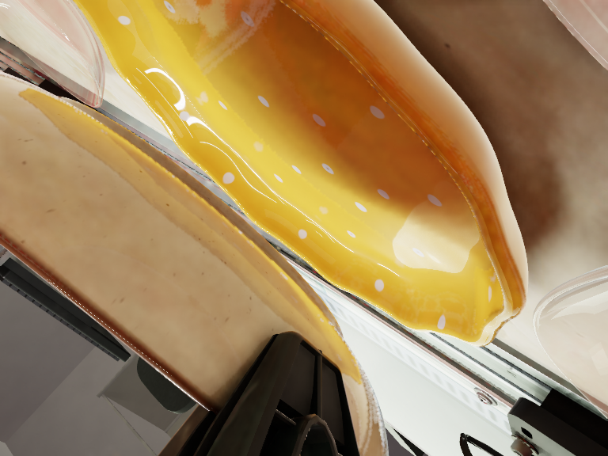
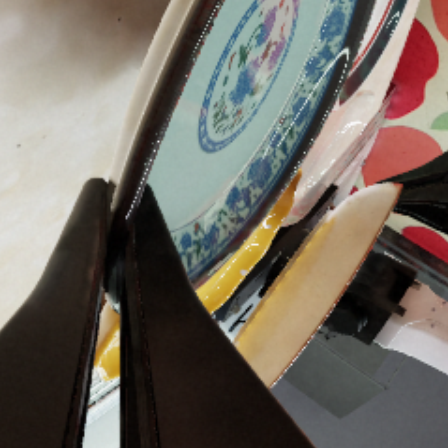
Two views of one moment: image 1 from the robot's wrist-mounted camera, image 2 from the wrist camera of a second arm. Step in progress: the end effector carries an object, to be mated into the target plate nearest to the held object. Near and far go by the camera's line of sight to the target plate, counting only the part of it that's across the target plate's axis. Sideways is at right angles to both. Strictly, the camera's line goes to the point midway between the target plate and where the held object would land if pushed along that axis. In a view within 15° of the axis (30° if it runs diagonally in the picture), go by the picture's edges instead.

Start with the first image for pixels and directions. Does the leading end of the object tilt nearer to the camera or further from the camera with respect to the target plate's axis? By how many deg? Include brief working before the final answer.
If it were straight, the object would be seen about 83° from end-on
It's seen about 80° from end-on
Its rear end leans 83 - 80 = 3° nearer to the camera, so its leading end points further from the camera
=> further, 3 degrees
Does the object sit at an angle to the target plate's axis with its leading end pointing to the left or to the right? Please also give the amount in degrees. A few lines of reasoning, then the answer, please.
Leading end at [195, 232]
30 mm back along its center line: [125, 314]
If it were straight, that would be at [122, 311]
The difference has a component of 4.7 px to the right
At about 3.61 px/mm, that's 4.7 / 3.61 = 1.3 mm
Its rear end leans asin(1.3 / 30) = 2° that way, so its leading end points to the left
=> left, 2 degrees
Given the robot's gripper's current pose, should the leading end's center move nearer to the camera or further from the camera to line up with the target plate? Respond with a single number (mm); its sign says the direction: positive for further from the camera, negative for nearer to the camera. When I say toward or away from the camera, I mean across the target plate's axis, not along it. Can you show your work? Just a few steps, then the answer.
The first image: leading end at [195, 232], target plate at [271, 160]
The second image: leading end at [283, 281], target plate at [210, 279]
Let g be the gap along the axis, d the offset away from the first image's camera, and s the offset to the right in the first image
s ≈ -1.7 mm
In the first image it looks 30.5 mm out along the axis: 0.96 g + 0.28 d = 30.5
In the second image it looks 27.7 mm across the axis (right is positive): -0.95 d + 0.32 s = 27.7
Solving: g = 40.4 mm, d = -29.7 mm
=> 29.7
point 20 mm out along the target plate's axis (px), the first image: [233, 200]
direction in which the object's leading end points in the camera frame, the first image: [0.60, -0.75, 0.28]
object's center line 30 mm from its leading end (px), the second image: [321, 304]
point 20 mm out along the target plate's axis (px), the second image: [232, 297]
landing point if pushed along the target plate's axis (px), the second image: [236, 245]
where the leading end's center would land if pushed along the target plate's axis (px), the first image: [286, 136]
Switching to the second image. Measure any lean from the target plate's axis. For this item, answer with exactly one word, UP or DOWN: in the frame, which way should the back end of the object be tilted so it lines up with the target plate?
DOWN
